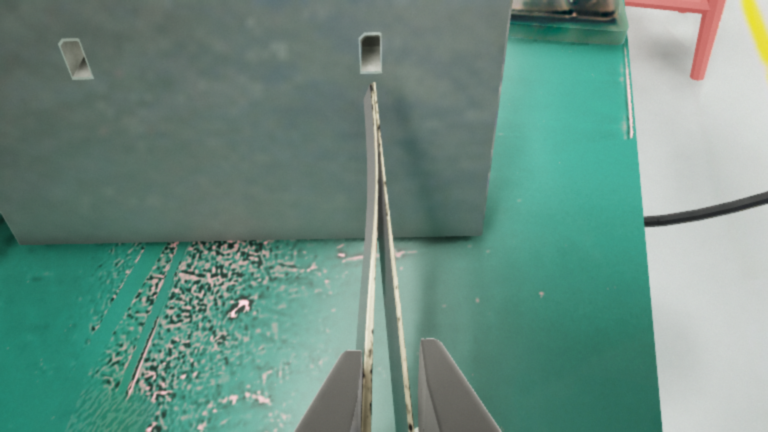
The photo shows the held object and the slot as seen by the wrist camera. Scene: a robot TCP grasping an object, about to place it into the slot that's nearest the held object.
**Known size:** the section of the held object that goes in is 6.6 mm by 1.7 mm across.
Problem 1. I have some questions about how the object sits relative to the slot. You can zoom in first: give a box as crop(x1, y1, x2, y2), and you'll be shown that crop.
crop(260, 0, 550, 290)
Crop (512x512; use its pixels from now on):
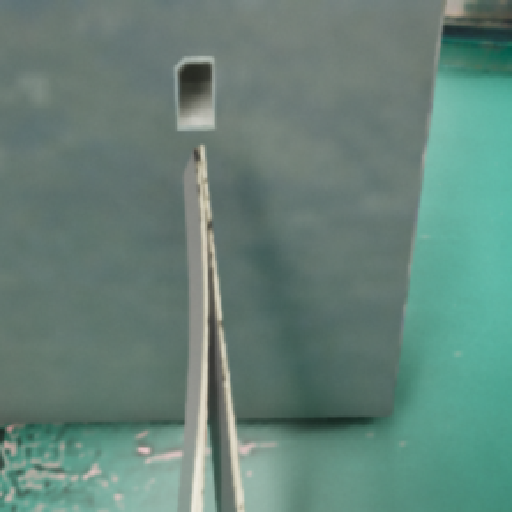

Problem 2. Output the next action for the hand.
Tilt the object's rear end 21.2° towards the camera, pivoting on its leading end. Twist it 14.7° counterclockwise, as seen from its rear end. Move the object 1.6 mm away from the camera. Then guide it straight in.

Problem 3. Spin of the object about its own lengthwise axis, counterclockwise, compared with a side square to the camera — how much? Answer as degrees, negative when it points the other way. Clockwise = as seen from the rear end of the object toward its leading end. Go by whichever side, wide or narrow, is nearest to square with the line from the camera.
-14.4
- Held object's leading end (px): (193, 158)
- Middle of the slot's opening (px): (195, 94)
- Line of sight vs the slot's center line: 31.9°
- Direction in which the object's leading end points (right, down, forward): [-0.04, -0.92, 0.40]
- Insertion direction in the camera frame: [-0.01, -0.71, 0.70]
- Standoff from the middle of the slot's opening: 16.6 mm
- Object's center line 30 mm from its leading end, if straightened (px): (193, 331)
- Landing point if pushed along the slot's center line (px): (193, 83)
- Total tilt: 21.2°
